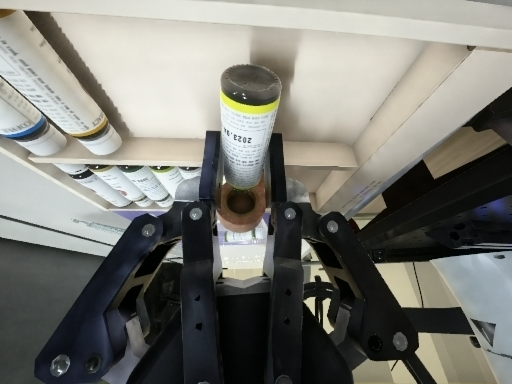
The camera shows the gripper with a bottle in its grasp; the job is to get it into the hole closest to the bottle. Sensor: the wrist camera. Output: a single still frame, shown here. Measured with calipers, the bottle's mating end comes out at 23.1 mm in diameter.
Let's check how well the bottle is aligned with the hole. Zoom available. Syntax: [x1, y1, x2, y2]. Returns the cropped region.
[140, 20, 340, 220]
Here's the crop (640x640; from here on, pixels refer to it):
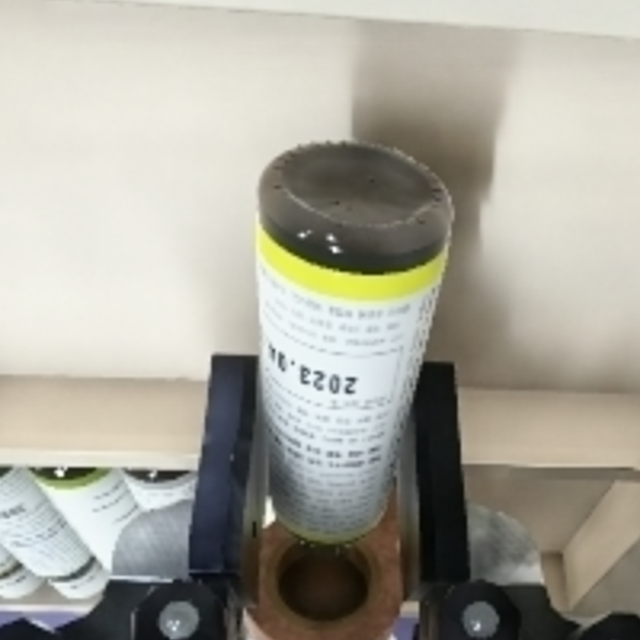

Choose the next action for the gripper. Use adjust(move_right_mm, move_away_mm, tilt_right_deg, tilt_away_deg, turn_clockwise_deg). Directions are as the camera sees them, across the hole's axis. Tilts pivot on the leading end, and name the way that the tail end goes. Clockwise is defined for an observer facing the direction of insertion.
adjust(0.5, 3.8, -1, -4, 0)

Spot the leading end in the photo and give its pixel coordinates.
(325, 524)

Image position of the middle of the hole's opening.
(324, 576)

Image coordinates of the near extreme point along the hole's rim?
(321, 621)

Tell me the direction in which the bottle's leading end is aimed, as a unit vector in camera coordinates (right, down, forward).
[-0.12, 0.52, 0.84]

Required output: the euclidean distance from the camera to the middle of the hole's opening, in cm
15.6 cm

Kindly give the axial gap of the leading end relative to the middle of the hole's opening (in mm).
34 mm

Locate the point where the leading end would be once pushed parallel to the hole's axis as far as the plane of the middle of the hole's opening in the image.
(321, 588)
